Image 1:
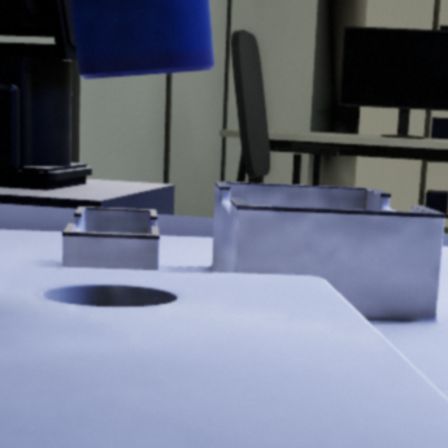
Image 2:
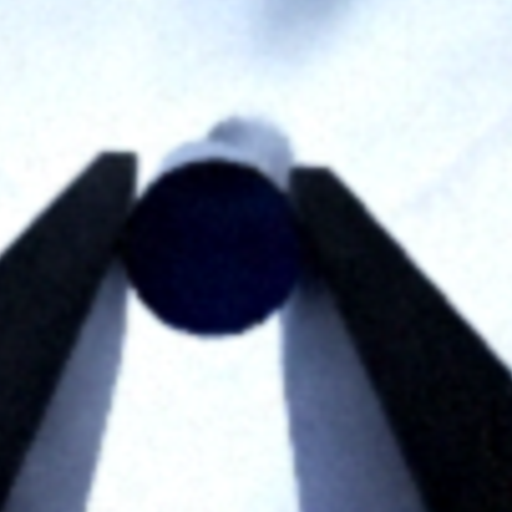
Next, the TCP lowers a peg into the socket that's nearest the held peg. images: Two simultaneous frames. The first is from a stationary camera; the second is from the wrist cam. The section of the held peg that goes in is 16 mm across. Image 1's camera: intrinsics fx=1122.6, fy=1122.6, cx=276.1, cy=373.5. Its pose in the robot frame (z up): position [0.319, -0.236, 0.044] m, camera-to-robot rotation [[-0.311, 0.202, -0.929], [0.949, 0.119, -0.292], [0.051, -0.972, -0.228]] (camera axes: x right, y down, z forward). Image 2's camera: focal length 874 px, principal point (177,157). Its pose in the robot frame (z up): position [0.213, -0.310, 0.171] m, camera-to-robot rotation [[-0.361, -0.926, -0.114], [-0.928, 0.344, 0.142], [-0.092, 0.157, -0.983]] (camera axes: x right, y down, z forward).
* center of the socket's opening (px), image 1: (110,294)
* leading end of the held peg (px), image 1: (147,74)
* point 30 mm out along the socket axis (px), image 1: (114,50)
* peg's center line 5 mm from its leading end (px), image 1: (143,30)
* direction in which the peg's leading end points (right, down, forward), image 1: [0.07, 0.96, 0.26]
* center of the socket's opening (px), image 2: (246,162)
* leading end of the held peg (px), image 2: (204,194)
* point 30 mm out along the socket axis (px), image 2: (243,196)
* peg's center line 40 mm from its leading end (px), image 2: (208,233)
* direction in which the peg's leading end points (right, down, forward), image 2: [0.02, -0.05, 1.00]
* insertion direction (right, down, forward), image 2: [0.09, -0.16, 0.98]
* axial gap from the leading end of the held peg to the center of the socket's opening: 27 mm
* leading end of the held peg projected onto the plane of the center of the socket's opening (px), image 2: (214,163)
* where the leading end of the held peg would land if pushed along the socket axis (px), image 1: (142,300)

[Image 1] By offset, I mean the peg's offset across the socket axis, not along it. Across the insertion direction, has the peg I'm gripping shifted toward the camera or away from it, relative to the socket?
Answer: It has shifted toward the camera.

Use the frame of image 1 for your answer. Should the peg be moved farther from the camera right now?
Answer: Yes

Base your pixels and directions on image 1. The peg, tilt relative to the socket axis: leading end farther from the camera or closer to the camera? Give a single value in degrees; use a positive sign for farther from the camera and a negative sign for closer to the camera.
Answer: 1

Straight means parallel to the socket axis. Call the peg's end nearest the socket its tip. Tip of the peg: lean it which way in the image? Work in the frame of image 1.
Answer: Left

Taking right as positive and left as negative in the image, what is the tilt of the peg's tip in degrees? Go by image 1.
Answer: 7°
